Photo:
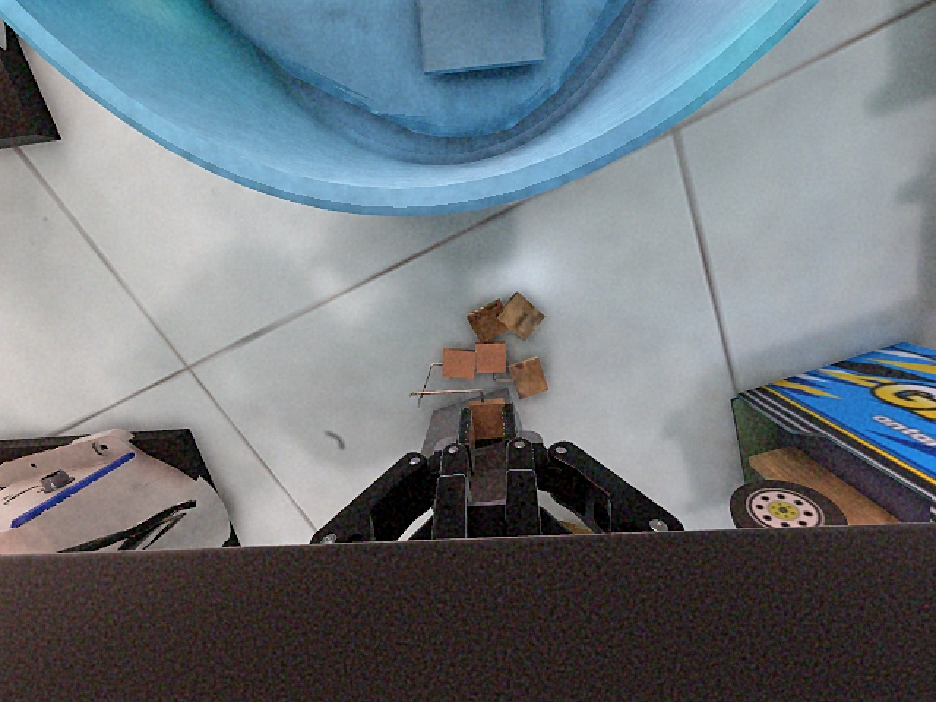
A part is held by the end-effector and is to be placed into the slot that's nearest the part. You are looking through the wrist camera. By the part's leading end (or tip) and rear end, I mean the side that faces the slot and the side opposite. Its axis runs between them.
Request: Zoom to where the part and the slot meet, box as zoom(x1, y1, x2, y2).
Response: zoom(420, 330, 570, 480)
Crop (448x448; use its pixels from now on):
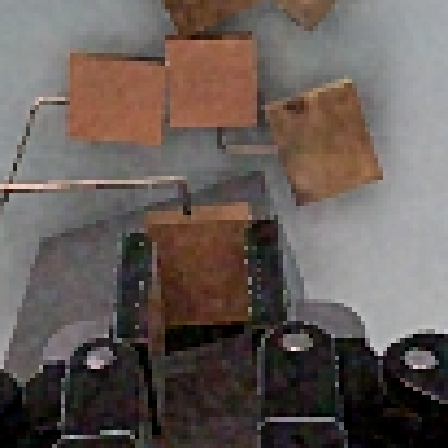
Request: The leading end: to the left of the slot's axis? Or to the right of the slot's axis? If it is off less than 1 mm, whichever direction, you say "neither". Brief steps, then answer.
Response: Leading end at (209, 315), slot at (190, 335)
Gap along the axis ≈ 4.8 mm
Pushed straight in, it lands at (216, 333)
Its miss has a component of 24.9 px to the right
Scale that way ≈ 4.69 px/mm
Offset = 24.9 / 4.69 = 5.3 mm
So: Right
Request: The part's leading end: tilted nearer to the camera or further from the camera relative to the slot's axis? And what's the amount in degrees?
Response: Further, 6°
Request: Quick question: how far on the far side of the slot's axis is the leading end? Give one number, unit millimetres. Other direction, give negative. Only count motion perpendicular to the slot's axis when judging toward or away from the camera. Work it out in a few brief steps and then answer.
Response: Leading end at (209, 315), slot at (190, 335)
Gap along the axis ≈ 4.8 mm
Pushed straight in, it lands at (216, 333)
Its miss has a component of 8.4 px nearer to the camera
Scale that way ≈ 2.66 px/mm
Offset = 8.4 / 2.66 = 3.2 mm
So: -3.2
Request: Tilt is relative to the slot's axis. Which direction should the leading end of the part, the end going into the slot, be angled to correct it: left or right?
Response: right
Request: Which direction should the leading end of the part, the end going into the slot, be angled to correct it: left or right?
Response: right
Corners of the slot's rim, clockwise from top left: (139, 339), (243, 308), (245, 332), (136, 364)
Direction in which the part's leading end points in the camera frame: [0.12, 0.92, 0.38]
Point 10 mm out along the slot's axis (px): (174, 297)
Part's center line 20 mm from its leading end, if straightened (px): (176, 235)
